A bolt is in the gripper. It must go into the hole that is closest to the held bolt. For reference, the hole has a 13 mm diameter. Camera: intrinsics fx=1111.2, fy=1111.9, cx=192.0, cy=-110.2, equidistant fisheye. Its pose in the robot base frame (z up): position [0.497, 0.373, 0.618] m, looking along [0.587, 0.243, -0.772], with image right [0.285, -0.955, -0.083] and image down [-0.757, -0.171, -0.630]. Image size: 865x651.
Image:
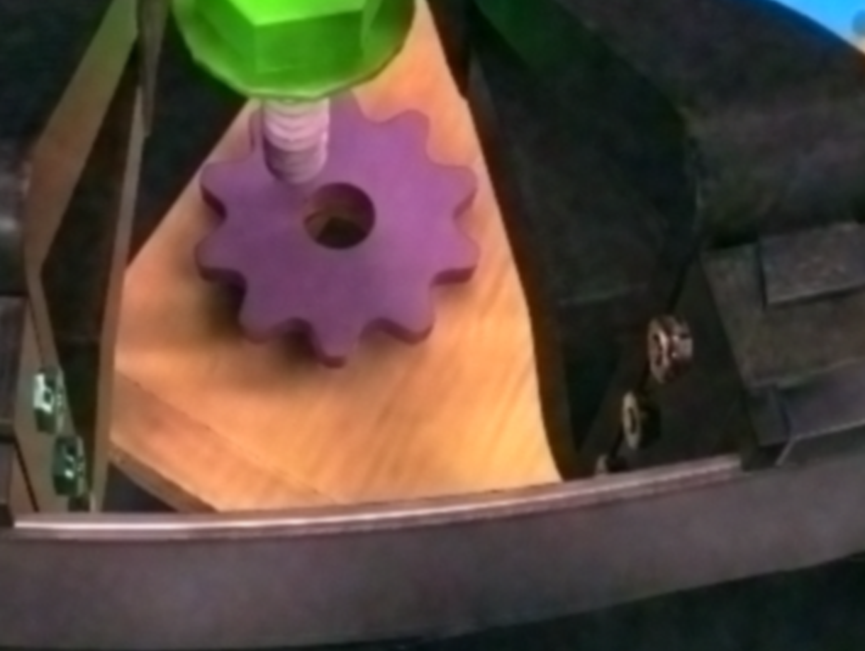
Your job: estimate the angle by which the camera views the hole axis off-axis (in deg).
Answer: 22
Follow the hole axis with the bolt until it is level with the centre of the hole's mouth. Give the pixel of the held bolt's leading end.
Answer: (295, 191)
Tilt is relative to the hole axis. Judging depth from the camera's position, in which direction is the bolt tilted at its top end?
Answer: Away from the camera's position
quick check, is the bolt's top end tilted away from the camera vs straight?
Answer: yes
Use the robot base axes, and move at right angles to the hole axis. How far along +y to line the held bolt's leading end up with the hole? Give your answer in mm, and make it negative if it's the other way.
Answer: -9
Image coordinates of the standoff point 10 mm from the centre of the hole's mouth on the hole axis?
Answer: (340, 193)
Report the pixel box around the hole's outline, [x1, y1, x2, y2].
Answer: [302, 182, 375, 248]
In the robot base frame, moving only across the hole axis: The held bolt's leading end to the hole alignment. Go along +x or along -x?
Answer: -x
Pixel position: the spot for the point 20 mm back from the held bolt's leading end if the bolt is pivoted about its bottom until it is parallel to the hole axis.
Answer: (294, 103)
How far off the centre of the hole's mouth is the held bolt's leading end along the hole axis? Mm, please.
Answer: 15 mm
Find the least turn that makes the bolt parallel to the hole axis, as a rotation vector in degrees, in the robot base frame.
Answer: [0, -2, 0]
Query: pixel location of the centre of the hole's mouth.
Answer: (338, 215)
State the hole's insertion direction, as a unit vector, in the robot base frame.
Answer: [0.00, 0.00, -1.00]
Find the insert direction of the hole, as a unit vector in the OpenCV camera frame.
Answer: [0.08, 0.63, 0.77]
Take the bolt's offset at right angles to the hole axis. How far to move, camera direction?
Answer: 5 mm toward the camera.
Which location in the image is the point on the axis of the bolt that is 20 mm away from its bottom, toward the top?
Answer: (294, 99)
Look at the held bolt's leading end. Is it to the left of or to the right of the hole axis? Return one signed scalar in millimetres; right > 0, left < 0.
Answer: -8
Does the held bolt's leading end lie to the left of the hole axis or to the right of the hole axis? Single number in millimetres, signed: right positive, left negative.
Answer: -8
